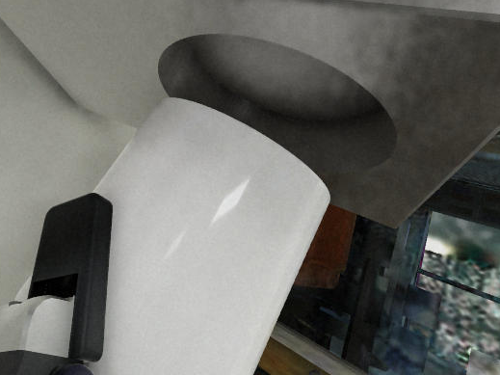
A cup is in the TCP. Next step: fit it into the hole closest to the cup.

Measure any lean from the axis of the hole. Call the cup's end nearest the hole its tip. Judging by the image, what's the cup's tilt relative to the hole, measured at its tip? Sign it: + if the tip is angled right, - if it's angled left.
6°
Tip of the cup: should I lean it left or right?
Left.
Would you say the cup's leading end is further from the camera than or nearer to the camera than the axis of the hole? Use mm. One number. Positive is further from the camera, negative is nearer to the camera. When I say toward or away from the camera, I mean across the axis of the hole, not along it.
20.6
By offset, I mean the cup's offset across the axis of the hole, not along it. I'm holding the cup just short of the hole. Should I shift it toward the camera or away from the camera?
I should shift it toward the camera.
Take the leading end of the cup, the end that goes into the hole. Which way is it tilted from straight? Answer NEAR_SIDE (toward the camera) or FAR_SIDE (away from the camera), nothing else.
NEAR_SIDE
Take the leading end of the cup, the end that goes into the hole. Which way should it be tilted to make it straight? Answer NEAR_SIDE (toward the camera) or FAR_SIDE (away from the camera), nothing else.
FAR_SIDE
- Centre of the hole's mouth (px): (257, 112)
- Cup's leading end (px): (235, 149)
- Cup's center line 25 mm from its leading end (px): (199, 209)
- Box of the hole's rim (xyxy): [157, 33, 397, 172]
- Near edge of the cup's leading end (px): (245, 122)
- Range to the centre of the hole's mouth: 11.4 cm
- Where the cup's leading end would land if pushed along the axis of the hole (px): (242, 134)
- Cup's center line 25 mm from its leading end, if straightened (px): (206, 212)
